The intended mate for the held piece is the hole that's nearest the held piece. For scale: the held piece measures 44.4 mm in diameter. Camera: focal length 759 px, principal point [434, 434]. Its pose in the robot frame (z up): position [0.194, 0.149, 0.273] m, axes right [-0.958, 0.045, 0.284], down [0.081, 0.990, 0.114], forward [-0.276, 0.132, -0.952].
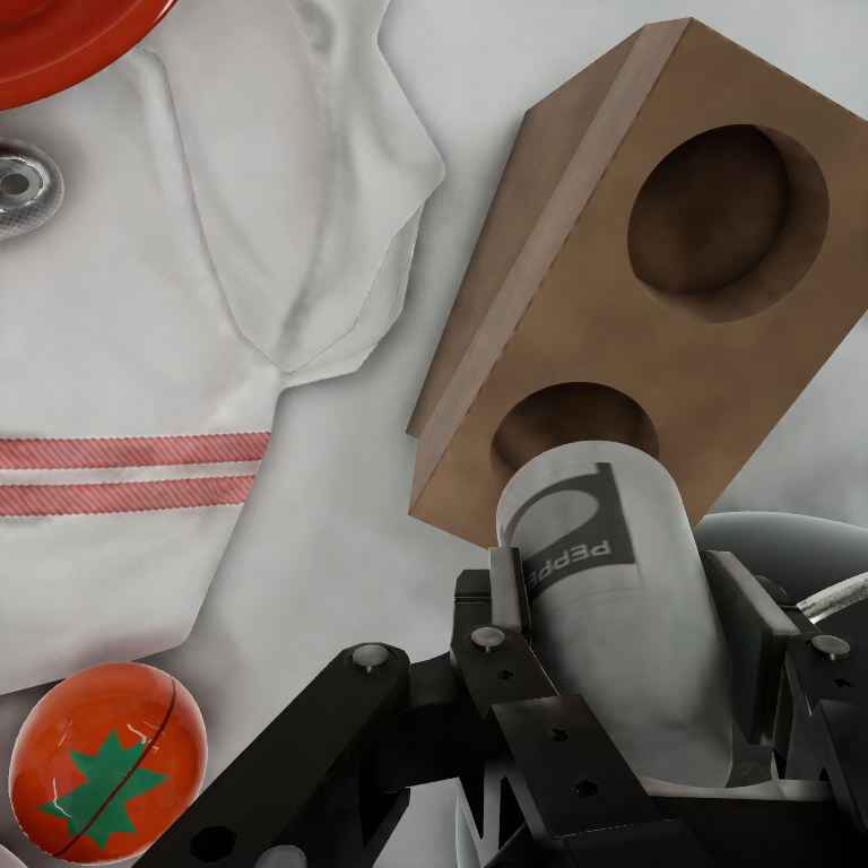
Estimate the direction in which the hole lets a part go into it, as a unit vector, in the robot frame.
[-0.33, -0.33, -0.89]
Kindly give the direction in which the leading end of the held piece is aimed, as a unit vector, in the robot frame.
[-0.31, -0.39, -0.87]
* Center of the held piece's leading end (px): [587, 518]
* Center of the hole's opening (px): [573, 459]
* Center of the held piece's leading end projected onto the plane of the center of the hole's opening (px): [573, 459]
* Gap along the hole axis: 29.4 mm
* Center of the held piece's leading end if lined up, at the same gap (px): [587, 517]
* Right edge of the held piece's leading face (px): [680, 498]
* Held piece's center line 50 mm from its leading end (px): [624, 679]
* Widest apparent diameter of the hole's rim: 171 px
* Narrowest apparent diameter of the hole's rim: 146 px
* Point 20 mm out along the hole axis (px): [582, 497]
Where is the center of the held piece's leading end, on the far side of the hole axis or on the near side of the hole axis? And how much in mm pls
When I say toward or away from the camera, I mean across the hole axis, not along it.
Far side, 0.1 mm
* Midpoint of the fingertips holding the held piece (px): [601, 587]
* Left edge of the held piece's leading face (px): [498, 536]
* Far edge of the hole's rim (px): [590, 527]
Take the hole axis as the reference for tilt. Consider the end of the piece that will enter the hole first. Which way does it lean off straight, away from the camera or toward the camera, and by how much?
Toward the camera, 3.7°
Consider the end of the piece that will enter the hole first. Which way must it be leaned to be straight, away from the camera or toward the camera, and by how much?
Away from the camera, 3.7°
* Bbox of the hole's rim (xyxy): [489, 381, 658, 529]
